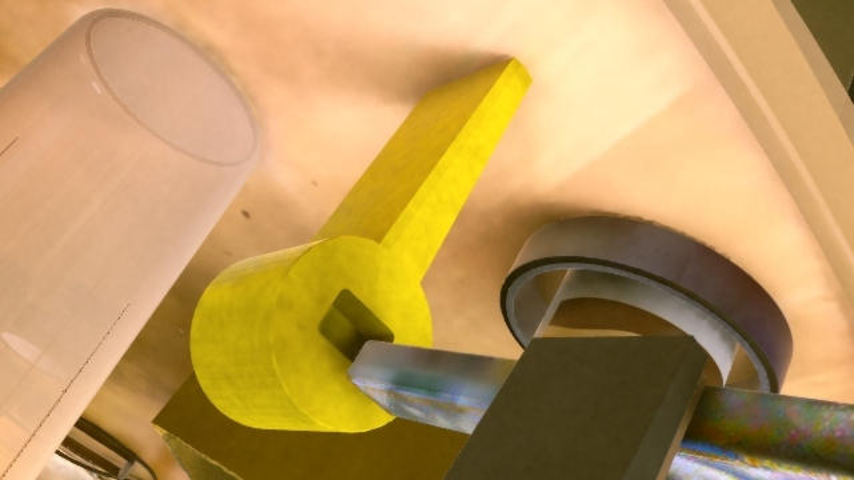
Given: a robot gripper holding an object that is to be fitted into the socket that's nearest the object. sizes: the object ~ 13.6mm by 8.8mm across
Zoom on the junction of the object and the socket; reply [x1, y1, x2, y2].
[250, 150, 580, 480]
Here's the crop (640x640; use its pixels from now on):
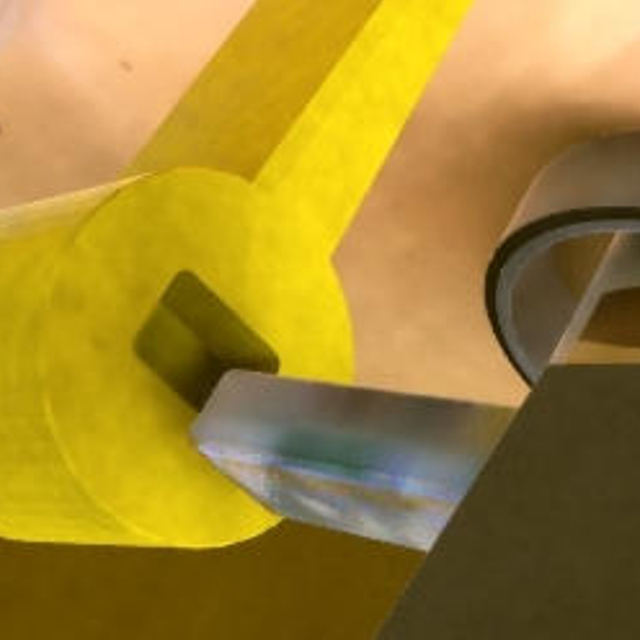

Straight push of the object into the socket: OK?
No. Swing the object's rear end 7.0° up in the image, pivoting on its leading end. Turn it 4.0° clockwise, as seen from its rear end. Shift the object 8.6 mm up in the image. Then push it straight in.
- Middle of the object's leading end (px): (249, 441)
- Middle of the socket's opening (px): (208, 354)
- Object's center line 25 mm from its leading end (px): (413, 472)
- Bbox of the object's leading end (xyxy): [176, 363, 317, 518]
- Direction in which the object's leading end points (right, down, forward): [-0.60, 0.01, 0.80]
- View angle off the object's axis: 34.5°
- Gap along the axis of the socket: 5.4 mm
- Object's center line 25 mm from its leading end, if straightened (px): (419, 435)
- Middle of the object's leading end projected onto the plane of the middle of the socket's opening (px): (216, 442)
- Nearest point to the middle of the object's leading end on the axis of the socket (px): (240, 351)
